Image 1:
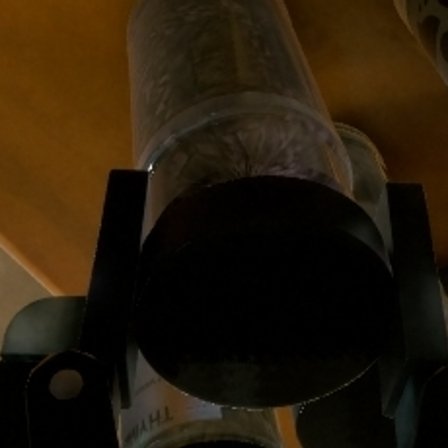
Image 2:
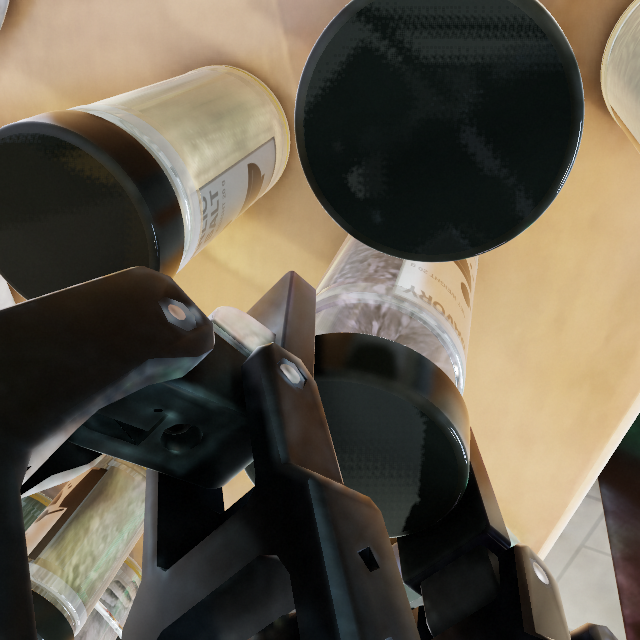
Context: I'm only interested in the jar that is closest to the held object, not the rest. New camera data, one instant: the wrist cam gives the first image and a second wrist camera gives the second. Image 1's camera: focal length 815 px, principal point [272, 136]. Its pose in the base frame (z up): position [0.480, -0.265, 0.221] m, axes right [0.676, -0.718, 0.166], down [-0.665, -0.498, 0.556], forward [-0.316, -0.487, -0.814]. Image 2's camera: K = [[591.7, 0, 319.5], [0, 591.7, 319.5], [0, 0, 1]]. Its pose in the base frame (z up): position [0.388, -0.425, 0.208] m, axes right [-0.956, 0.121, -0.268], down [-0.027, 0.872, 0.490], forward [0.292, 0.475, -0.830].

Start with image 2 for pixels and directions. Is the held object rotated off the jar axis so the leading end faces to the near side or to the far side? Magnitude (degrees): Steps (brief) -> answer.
Leading end at [357, 421]
10 mm back along its center line: [349, 457]
If it were straight, that would be at [346, 454]
The difference has a component of 1.9 px to the far side
At about 3.77 px/mm, that's 1.9 / 3.77 = 0.5 mm
Its back end leans asin(0.5 / 10) = 3° that way, so its leading end points to the near side
Answer: near side, 3°
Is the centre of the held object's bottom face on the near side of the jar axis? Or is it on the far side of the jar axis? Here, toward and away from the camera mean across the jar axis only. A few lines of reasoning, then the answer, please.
Image 2: leading end at [357, 421], jar at [368, 378]
Image 1: leading end at [262, 275], jar at [246, 203]
Let g be the gap along the axis, d the offset away from image 2's camera, and s the offset to the right in image 2
s ≈ 0.8 mm
In image 2 it looks 9.1 mm out along the axis: 0.6 g + 0.8 d = 9.1
In image 1 it looks 13.3 mm out along the axis: 0.64 g - 0.73 d + 0.23 s = 13.3
Solving: g = 18.0 mm, d = -2.2 mm
Answer: near side
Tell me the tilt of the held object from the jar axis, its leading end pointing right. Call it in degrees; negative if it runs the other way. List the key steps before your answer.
Leading end at [357, 421]
10 mm back along its center line: [349, 457]
If it were straight, that would be at [346, 454]
The difference has a component of 3.7 px right
At about 5.24 px/mm, that's 3.7 / 5.24 = 0.7 mm
Its back end leans asin(0.7 / 10) = 4° that way, so its leading end points left
Answer: -4
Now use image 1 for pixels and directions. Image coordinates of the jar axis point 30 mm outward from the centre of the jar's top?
[272, 315]
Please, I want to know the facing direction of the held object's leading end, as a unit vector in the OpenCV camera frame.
[-0.08, -0.55, 0.83]
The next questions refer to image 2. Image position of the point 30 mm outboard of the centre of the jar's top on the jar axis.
[336, 467]
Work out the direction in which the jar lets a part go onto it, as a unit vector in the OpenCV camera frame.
[0.27, -0.49, 0.83]
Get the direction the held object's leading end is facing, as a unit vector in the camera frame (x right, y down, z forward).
[0.21, -0.55, 0.81]
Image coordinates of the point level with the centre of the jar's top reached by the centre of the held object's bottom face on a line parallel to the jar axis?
[374, 372]
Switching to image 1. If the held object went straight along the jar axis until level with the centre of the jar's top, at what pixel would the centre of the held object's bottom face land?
[248, 212]
